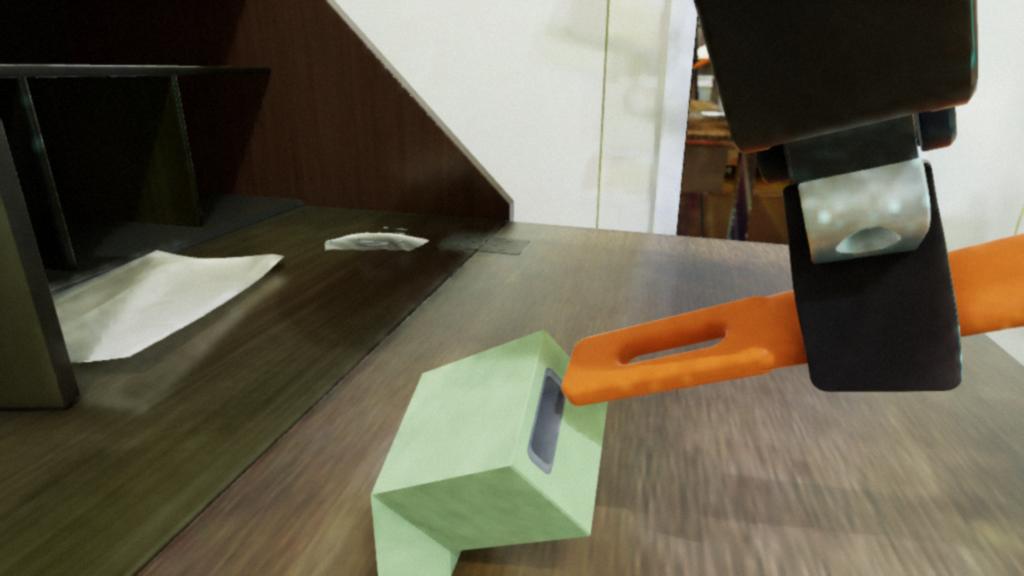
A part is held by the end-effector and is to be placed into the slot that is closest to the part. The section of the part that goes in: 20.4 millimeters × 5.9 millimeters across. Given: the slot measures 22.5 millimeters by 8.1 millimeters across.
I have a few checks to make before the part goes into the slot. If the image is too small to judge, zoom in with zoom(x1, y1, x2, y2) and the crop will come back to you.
zoom(470, 240, 800, 570)
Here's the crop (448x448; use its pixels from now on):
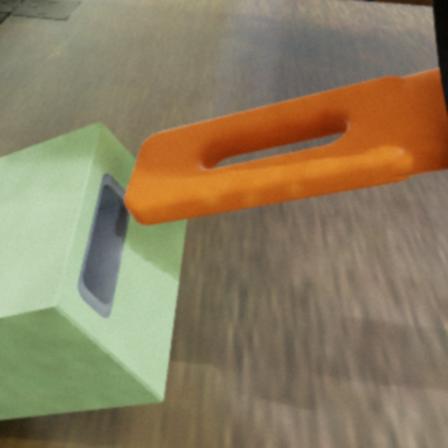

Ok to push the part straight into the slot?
No. Tilt the part's rear end 4° up in the image, pivoting on its leading end. Twist it 6° counterclockwise, as seen from its rear end. Move the part 9 mm down in the image and 7 mm towards the camera. Then guide it straight in.

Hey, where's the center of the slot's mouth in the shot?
[106, 241]

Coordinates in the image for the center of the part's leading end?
[136, 180]

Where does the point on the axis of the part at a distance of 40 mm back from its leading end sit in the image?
[352, 134]

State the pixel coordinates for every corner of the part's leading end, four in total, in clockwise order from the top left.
[140, 136], [154, 158], [133, 228], [117, 205]

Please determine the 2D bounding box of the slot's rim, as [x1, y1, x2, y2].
[80, 180, 128, 309]

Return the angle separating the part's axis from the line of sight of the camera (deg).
61°

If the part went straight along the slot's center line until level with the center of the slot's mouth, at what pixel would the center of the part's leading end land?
[112, 188]
